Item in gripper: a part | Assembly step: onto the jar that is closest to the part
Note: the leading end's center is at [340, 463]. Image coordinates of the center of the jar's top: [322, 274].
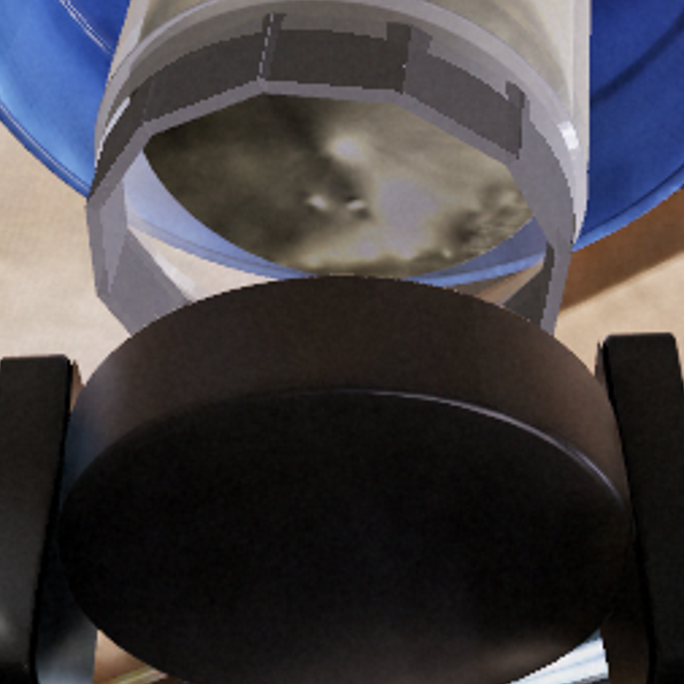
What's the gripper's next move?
Swing the part's back end 7° left and 3° away from the camera, pivoting on its leading end. Shift the part 4.5 mm left and 11.4 mm towards the camera. Then slide it straight on.
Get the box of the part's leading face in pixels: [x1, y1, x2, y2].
[66, 268, 618, 613]
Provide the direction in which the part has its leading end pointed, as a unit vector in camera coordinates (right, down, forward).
[0.02, -0.78, 0.62]
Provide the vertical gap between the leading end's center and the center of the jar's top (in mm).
13.3
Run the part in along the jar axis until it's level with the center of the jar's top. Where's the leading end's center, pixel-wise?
[355, 360]
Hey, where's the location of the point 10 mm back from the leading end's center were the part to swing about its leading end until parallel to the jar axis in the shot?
[328, 549]
